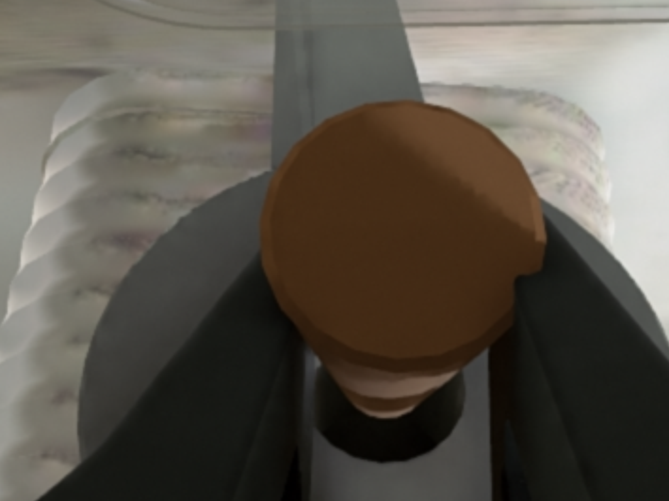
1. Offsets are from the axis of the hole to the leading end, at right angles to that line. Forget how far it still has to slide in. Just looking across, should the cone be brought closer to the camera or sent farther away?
closer
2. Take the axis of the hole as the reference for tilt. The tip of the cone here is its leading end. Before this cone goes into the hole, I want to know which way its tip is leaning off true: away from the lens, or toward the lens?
Away from the lens
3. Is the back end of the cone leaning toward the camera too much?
Yes
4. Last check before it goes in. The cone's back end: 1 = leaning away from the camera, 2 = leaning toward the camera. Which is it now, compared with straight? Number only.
2
